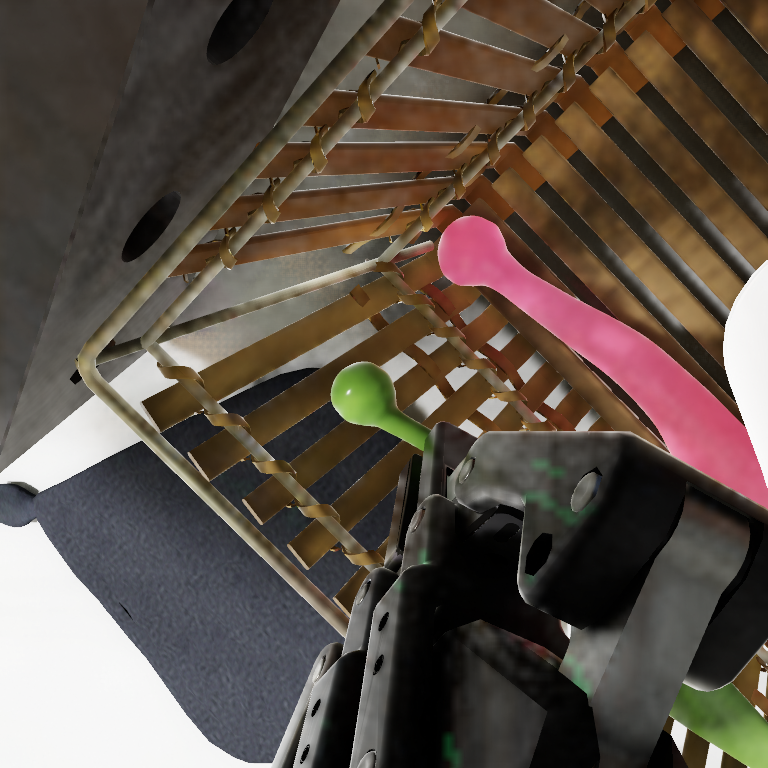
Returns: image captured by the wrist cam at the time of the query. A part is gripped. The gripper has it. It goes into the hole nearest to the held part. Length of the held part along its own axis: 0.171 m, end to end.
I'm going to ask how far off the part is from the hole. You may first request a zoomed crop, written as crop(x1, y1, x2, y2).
crop(70, 140, 520, 590)
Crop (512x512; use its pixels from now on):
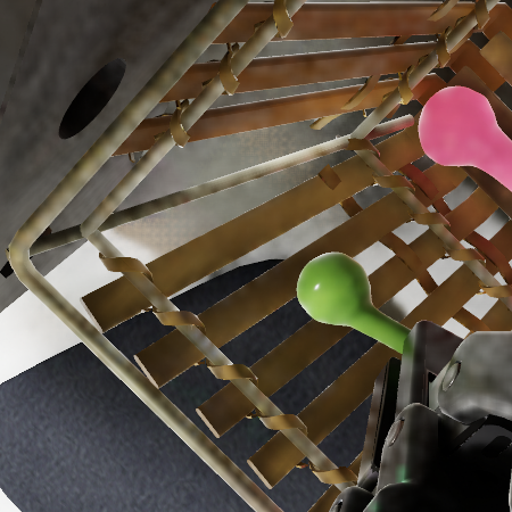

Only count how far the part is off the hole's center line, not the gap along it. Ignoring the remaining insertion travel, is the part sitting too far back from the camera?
Yes.

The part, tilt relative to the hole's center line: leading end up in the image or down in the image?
Up

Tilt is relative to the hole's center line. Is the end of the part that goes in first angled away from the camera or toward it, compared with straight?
toward

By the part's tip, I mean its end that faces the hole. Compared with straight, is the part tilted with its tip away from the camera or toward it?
It's tilted with its tip toward the camera.

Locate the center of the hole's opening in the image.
[92, 99]

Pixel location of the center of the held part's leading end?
[306, 264]

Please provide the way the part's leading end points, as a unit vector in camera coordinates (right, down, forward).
[-0.73, -0.67, -0.09]

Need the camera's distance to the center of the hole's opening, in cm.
20.1 cm

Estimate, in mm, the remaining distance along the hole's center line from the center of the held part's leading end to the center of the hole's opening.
55 mm

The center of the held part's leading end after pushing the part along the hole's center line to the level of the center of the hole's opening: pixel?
[107, 92]

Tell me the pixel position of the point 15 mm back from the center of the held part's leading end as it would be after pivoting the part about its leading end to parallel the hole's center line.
[360, 311]

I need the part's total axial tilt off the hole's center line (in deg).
3
